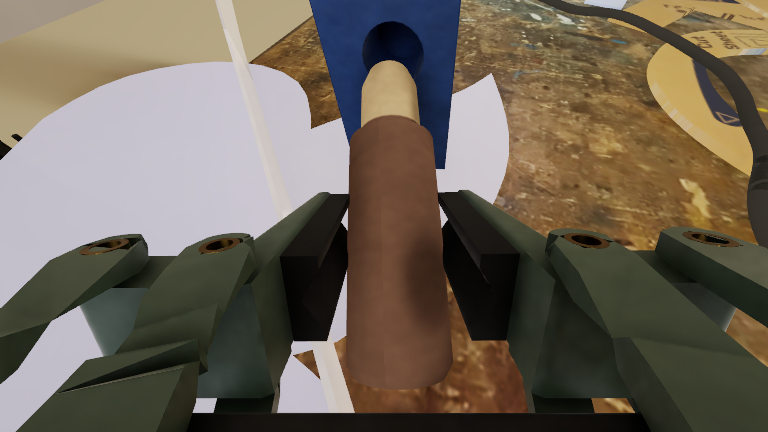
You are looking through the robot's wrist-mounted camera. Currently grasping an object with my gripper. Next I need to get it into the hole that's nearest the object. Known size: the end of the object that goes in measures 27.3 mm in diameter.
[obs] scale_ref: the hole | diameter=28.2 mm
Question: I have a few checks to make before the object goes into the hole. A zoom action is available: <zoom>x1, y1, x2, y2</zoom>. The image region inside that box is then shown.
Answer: <zoom>160, 0, 530, 370</zoom>
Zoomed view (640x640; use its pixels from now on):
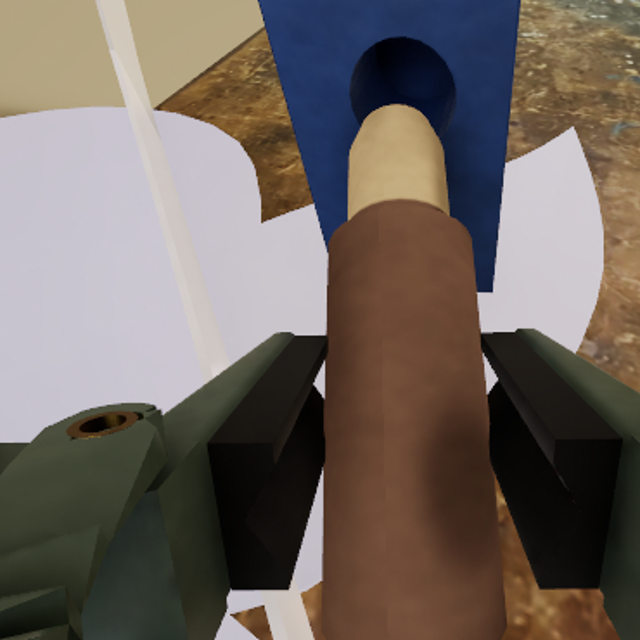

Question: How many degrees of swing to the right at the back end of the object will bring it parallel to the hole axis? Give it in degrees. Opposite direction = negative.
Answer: -18

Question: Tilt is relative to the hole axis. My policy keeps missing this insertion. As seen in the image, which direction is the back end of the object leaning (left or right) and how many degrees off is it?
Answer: Right, 18 degrees

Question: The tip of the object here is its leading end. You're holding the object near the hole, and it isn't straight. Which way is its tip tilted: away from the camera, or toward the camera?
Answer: toward

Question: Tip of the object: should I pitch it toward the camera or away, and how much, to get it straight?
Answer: Away, 14°

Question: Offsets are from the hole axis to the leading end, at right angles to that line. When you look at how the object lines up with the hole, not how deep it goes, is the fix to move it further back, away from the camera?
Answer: No

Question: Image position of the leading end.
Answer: (395, 130)

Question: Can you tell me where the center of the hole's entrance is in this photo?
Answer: (402, 100)

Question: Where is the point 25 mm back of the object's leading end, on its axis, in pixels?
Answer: (398, 214)

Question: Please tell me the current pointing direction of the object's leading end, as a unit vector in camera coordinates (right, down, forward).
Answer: [-0.03, -0.96, 0.27]

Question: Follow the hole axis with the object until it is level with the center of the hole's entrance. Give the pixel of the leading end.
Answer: (401, 113)
